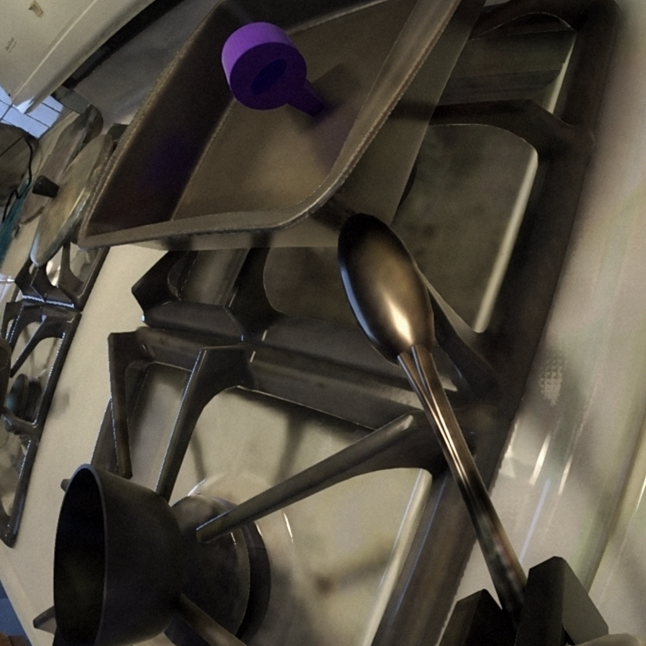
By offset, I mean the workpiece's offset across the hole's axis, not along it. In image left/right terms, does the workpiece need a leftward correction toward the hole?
Yes

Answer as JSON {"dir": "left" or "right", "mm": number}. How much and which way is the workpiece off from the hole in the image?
{"dir": "right", "mm": 3}
